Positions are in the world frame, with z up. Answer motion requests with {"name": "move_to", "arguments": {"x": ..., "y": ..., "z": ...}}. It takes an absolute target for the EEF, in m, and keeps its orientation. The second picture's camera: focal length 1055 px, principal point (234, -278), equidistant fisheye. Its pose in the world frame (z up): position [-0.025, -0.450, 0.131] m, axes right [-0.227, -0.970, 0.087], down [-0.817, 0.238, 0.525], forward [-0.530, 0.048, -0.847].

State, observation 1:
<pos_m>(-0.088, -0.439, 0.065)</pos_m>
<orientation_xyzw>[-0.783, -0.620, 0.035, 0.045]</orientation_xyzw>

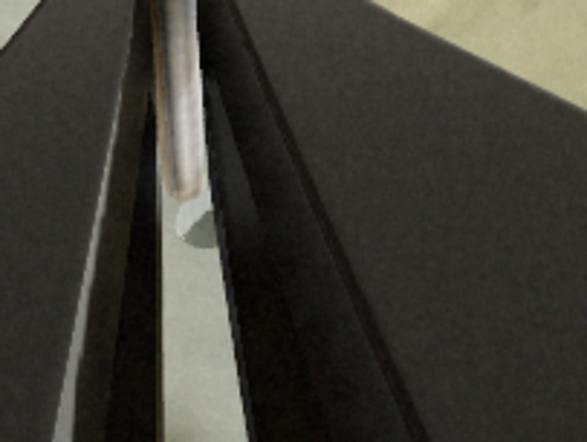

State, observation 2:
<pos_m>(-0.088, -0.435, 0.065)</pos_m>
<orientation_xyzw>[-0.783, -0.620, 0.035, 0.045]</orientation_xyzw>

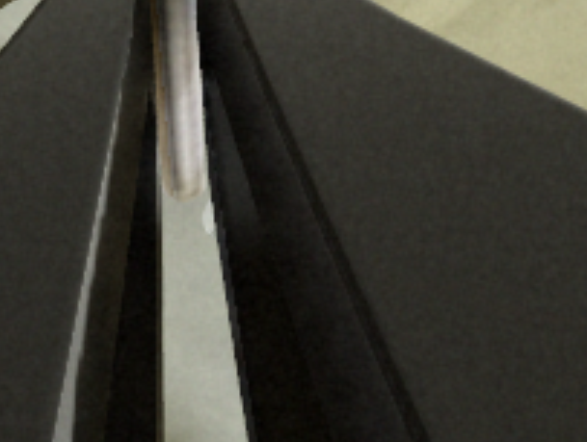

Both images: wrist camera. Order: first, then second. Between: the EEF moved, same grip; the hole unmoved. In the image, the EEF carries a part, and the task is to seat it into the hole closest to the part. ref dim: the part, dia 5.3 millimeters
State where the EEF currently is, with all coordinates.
(-0.088, -0.435, 0.065)
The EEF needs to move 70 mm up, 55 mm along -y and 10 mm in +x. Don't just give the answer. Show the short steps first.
Now at (-0.088, -0.435, 0.065)
Move by (0.010, -0.055, 0.070)
x: -0.088 + 0.010 = -0.078
y: -0.435 - 0.055 = -0.490
z: 0.065 + 0.070 = 0.135
Final answer: {"name": "move_to", "arguments": {"x": -0.078, "y": -0.490, "z": 0.135}}
